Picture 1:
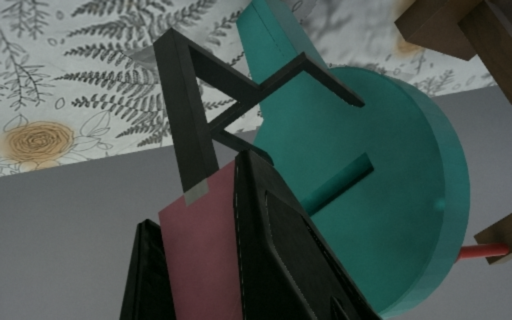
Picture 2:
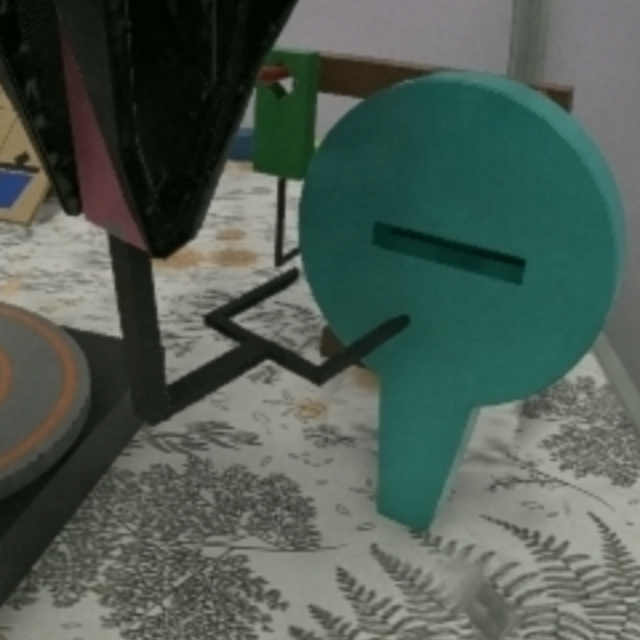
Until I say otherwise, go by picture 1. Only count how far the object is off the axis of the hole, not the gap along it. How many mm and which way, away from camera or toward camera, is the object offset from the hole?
10 mm toward the camera.

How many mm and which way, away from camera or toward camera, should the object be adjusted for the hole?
10 mm away from the camera.

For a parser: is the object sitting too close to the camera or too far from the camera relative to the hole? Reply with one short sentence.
It is too close to the camera.

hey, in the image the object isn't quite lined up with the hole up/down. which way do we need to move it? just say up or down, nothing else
down

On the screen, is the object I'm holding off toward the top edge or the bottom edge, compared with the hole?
top

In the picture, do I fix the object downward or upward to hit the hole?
Fix it downward in the picture.

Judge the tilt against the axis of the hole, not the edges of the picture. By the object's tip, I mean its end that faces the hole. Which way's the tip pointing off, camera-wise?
Away from the camera.

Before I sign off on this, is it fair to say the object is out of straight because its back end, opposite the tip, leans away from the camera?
No

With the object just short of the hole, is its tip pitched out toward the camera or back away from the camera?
Back away from the camera

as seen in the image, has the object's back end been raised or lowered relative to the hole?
it's been raised.

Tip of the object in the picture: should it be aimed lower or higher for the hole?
higher
